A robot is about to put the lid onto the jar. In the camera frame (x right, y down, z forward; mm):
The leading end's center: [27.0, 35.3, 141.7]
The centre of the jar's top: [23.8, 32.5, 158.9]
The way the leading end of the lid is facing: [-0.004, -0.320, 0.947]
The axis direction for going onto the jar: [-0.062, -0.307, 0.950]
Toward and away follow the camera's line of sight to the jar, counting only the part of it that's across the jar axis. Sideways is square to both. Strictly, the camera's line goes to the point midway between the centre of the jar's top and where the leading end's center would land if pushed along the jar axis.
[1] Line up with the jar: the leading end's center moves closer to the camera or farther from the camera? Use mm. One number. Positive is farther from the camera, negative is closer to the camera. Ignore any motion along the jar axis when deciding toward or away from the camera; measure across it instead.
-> 1.6
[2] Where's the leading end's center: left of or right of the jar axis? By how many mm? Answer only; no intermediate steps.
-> Right, 3.0 mm
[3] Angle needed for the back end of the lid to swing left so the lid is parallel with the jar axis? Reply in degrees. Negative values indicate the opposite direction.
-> -3
